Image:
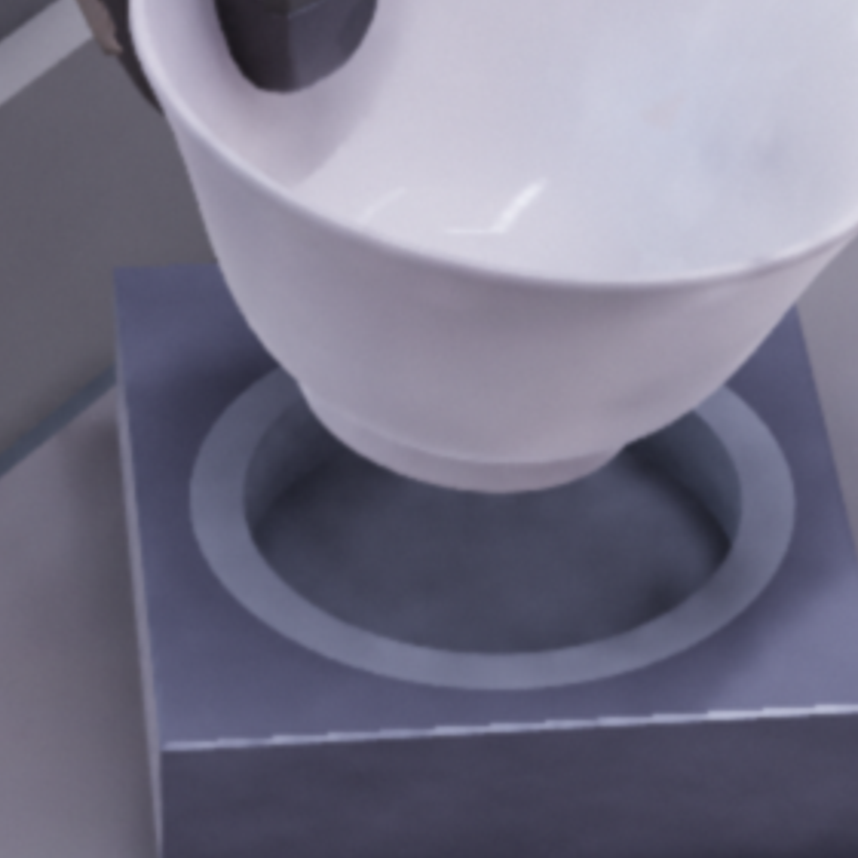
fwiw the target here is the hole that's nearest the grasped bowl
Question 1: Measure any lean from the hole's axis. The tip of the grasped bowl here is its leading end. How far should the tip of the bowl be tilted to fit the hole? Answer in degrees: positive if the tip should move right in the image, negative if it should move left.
+8°
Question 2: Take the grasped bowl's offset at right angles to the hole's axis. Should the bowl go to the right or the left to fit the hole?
It should go to the right.
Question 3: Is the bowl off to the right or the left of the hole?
It's off to the left.
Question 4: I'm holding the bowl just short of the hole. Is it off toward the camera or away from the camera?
It's off toward the camera.
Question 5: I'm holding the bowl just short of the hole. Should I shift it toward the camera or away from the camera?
I should shift it away from the camera.
